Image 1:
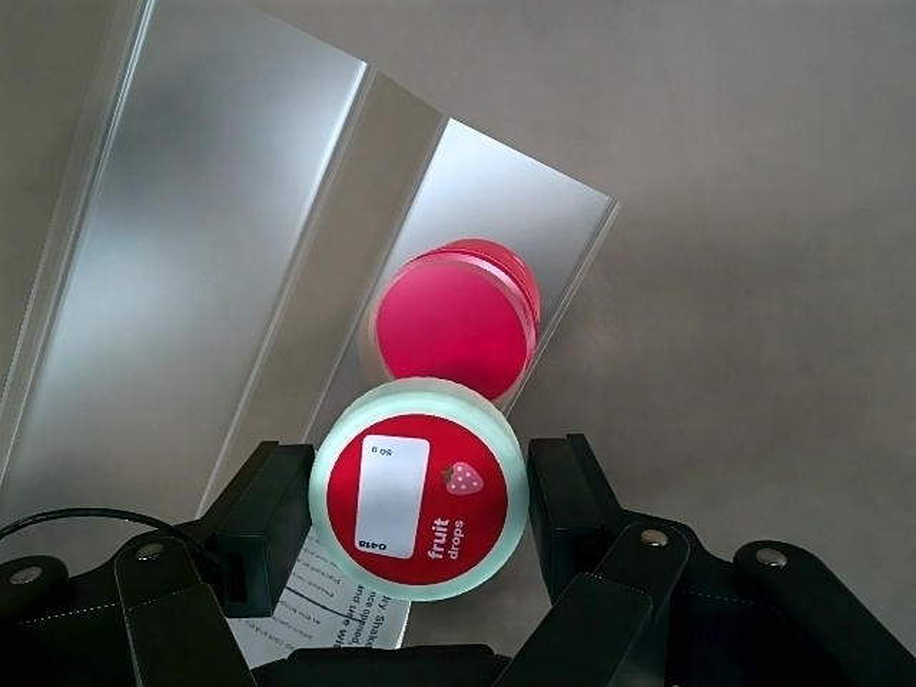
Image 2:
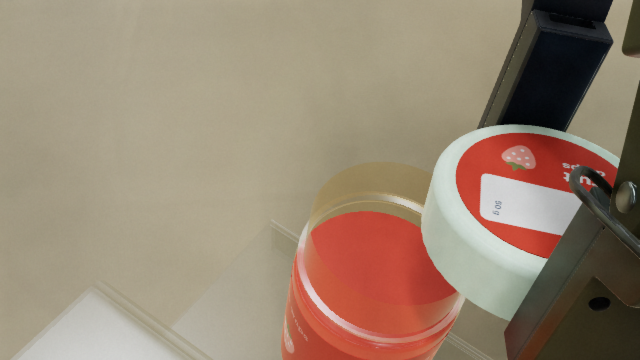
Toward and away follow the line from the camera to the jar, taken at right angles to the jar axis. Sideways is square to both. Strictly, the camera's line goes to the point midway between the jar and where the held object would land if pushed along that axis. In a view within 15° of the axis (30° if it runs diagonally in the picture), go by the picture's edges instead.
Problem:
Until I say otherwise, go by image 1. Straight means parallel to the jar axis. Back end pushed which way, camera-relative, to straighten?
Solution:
Away from the camera.
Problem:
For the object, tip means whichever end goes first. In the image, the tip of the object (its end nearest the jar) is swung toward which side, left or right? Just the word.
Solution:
left
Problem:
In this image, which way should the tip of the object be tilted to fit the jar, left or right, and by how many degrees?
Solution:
Right, 5 degrees
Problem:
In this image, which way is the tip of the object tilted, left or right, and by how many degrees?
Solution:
Left, 5 degrees
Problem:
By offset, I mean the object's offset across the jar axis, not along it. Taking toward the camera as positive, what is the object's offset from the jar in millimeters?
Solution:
-31 mm
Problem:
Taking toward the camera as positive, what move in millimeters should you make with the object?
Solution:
31 mm
